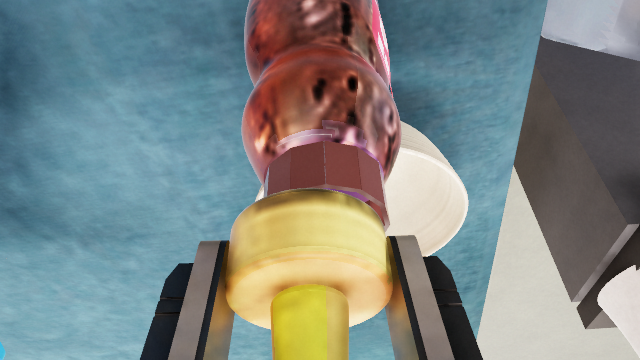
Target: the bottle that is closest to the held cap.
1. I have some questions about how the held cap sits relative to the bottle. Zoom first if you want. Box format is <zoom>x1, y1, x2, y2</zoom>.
<zoom>180, 20, 520, 360</zoom>
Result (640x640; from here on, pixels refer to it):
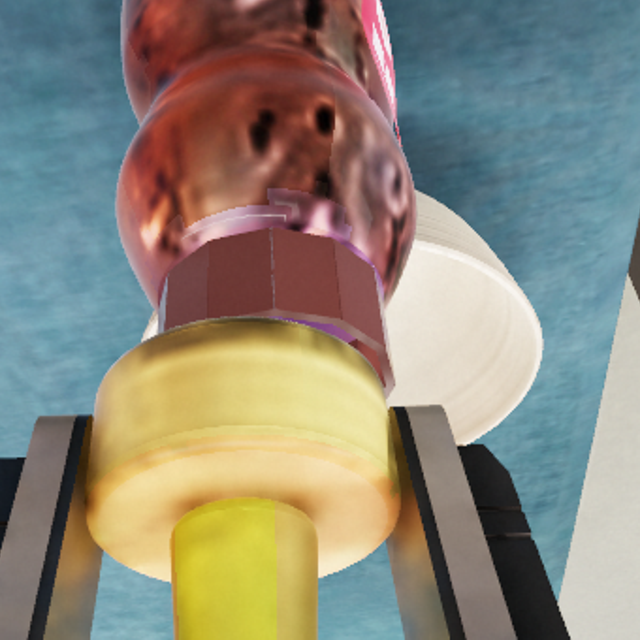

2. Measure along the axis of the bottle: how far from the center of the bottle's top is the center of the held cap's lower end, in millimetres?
3 mm

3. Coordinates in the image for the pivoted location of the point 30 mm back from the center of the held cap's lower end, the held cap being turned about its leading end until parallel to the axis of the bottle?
x=244, y=612

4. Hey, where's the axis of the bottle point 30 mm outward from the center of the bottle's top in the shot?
x=283, y=590

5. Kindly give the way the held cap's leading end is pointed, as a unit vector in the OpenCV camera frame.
[-0.04, -0.74, 0.67]

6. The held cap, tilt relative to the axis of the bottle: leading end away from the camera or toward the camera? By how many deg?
Away, 1 deg

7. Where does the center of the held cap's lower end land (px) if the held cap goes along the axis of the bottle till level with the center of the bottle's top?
x=240, y=389

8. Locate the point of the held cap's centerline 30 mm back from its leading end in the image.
x=245, y=610

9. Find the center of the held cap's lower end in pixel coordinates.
x=241, y=404

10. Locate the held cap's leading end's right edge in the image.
x=382, y=398

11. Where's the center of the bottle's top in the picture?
x=274, y=388

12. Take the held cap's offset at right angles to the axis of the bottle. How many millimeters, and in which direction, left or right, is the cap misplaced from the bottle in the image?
5 mm, left

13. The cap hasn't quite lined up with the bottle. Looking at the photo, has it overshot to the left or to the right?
It has overshot to the left.

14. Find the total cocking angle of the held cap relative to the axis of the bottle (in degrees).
1 deg
